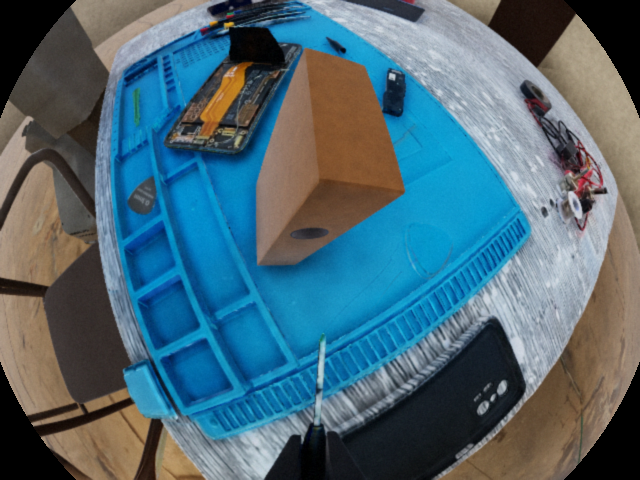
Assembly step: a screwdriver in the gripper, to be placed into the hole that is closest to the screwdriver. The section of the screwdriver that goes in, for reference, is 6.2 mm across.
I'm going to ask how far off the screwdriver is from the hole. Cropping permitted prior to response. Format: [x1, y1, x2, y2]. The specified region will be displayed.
[170, 200, 450, 480]
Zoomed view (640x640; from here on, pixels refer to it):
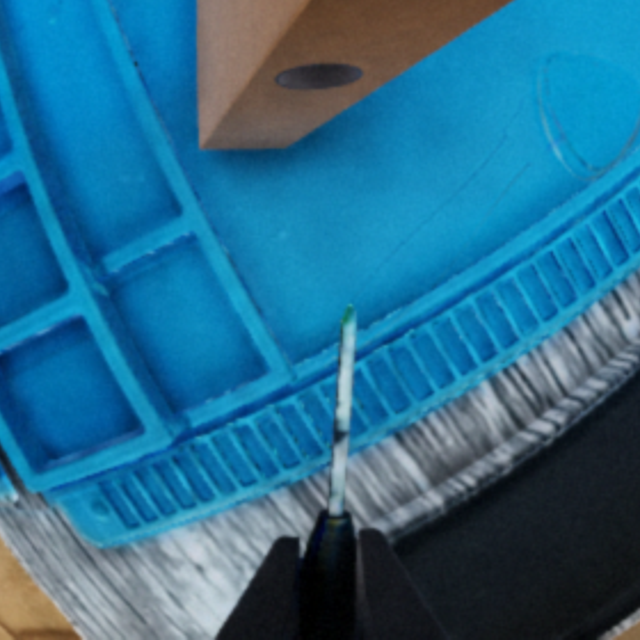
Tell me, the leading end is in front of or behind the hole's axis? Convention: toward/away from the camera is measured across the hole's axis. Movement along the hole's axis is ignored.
behind
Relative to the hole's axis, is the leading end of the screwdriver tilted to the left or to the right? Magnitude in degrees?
right, 9°
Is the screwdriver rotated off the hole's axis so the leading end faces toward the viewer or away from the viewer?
away
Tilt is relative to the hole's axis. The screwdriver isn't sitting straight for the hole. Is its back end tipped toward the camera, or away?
Toward
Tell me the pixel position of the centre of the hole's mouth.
[318, 77]
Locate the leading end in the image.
[350, 303]
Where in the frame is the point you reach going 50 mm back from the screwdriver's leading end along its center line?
[328, 597]
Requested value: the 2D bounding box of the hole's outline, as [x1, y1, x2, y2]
[278, 64, 359, 88]
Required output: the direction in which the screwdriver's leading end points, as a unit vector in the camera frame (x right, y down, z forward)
[0.07, -0.93, 0.37]
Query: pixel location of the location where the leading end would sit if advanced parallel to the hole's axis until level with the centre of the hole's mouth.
[330, 83]
